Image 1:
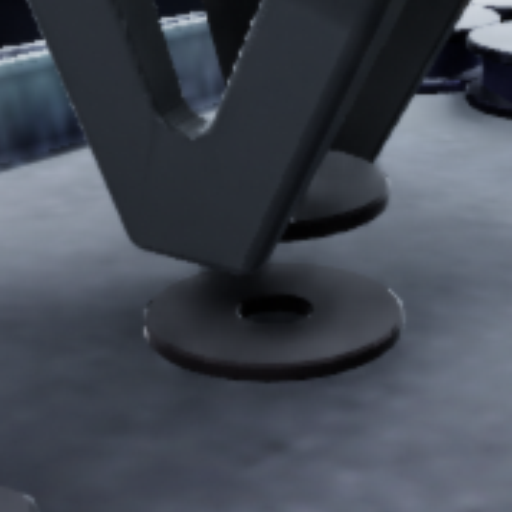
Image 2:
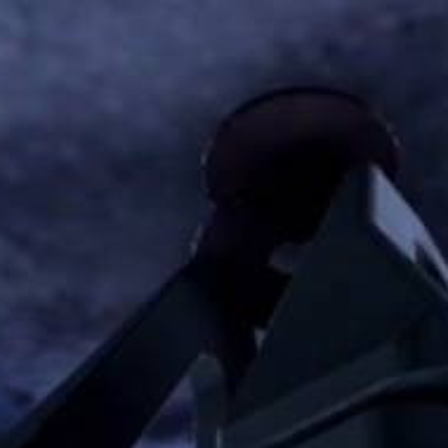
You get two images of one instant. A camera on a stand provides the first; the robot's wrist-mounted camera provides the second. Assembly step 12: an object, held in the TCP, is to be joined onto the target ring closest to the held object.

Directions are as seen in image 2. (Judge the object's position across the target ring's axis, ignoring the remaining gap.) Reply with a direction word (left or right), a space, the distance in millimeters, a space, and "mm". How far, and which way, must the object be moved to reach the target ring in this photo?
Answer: right 2 mm
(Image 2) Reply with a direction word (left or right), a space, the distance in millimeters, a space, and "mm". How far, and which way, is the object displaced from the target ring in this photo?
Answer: left 2 mm
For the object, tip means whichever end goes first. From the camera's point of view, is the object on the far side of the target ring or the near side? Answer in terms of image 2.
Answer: The far side
